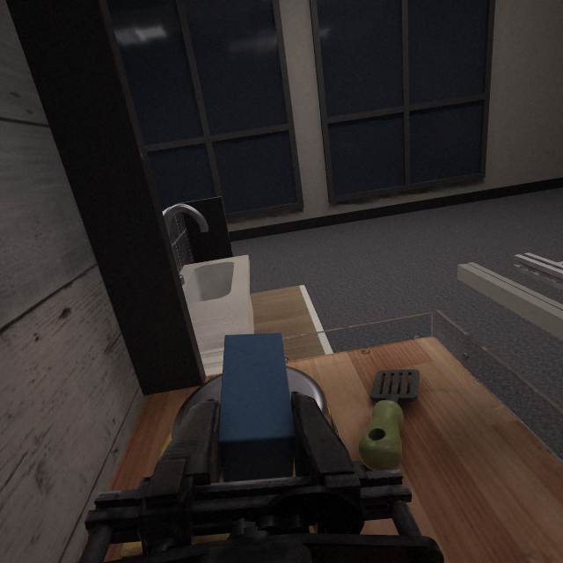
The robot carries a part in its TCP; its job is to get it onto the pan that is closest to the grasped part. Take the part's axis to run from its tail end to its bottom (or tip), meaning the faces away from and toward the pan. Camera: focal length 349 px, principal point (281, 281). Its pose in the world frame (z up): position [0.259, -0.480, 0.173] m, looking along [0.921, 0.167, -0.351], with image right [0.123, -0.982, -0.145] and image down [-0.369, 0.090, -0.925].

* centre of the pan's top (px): (248, 405)
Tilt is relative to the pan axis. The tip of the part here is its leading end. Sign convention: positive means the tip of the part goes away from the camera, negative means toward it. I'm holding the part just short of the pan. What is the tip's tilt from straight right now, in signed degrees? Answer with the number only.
14
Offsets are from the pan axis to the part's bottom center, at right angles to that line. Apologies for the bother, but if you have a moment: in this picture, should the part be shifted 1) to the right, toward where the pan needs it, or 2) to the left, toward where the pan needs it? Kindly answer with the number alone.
2
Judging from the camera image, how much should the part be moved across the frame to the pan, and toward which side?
2.5 mm toward the left
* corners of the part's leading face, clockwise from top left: (228, 373), (280, 370), (293, 477), (223, 483)
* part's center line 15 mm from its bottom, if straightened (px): (251, 394)
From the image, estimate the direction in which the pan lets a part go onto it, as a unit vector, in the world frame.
[0.00, 0.00, -1.00]
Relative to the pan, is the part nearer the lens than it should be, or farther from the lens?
Nearer
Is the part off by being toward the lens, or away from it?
Toward the lens, 26.2 mm.
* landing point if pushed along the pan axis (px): (260, 436)
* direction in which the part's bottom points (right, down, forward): [-0.02, 0.84, 0.54]
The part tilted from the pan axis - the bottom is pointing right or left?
left
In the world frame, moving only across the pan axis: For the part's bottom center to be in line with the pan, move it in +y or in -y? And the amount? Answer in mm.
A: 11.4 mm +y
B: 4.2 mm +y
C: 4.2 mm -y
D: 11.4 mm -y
A
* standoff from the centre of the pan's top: 11.8 mm
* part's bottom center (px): (256, 418)
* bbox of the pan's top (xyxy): [174, 362, 321, 467]
